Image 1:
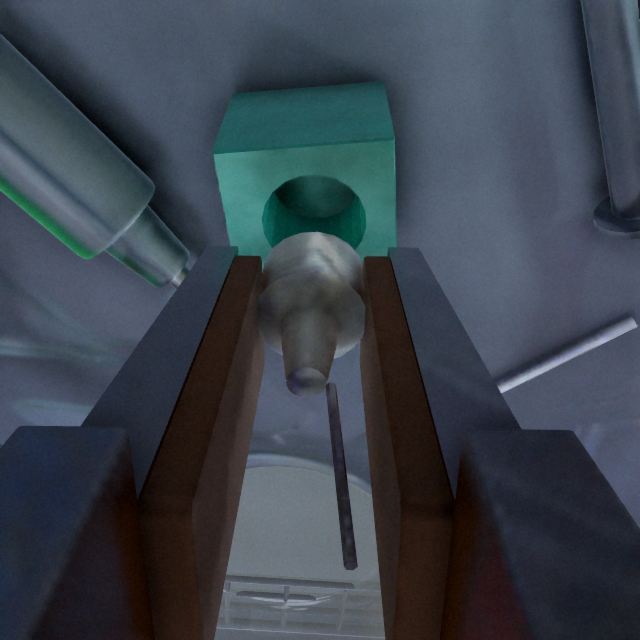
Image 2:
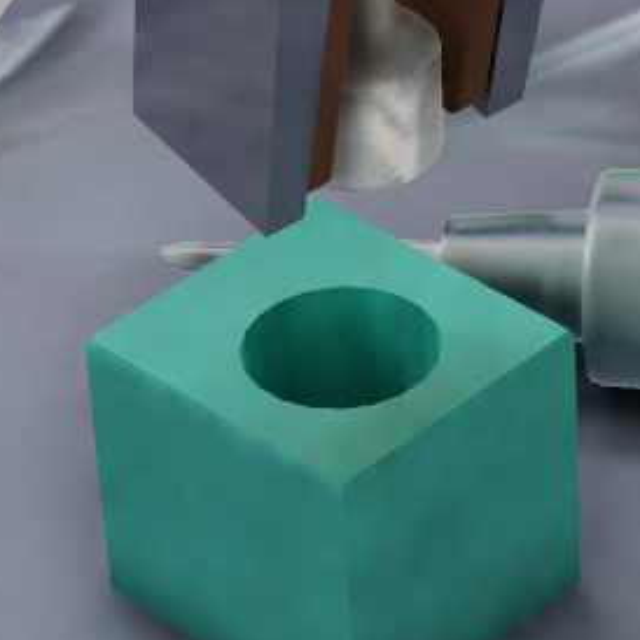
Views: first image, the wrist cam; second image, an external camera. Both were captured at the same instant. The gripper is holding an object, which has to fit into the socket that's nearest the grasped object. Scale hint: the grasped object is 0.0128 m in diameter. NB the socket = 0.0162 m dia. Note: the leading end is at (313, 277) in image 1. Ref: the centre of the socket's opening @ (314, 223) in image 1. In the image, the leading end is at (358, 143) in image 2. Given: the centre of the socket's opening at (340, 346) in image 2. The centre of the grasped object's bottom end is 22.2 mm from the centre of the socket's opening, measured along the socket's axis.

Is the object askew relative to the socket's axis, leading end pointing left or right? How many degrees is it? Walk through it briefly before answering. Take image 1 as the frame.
Leading end at (313, 277)
30 mm back along its center line: (300, 458)
If it were straight, that would be at (306, 460)
The difference has a component of 5.8 px left
At about 11.16 px/mm, that's 5.8 / 11.16 = 0.5 mm
Its rear end leans asin(0.5 / 30) = 1° that way, so its leading end points right
So: Right, 1 degree
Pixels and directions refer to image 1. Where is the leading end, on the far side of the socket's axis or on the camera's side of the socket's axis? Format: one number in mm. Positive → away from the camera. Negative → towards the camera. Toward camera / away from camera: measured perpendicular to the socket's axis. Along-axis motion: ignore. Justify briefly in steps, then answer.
Image 1: leading end at (313, 277), socket at (314, 223)
Image 2: leading end at (358, 143), socket at (340, 346)
Let g be the gap along the axis, d the offset away from image 1's camera, and s the offset to the right in image 1
s ≈ 0.3 mm
In image 1 it looks 6.7 mm out along the axis: 0.48 g + 0.88 d = 6.7
In image 2 it looks 15.4 mm out along the axis: 0.8 g + 0.49 d - 0.35 s = 15.4
Solving: g = 22.1 mm, d = -4.4 mm
So: -4.4
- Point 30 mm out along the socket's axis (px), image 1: (308, 343)
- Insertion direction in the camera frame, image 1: [0.02, -0.60, 0.80]
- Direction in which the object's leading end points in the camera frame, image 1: [0.03, -0.59, 0.80]
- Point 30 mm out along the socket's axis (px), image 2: (320, 32)
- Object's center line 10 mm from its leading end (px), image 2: (354, 33)
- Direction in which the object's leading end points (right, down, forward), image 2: [0.01, 0.80, 0.61]
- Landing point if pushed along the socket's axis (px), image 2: (372, 373)
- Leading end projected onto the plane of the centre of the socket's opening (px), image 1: (317, 197)
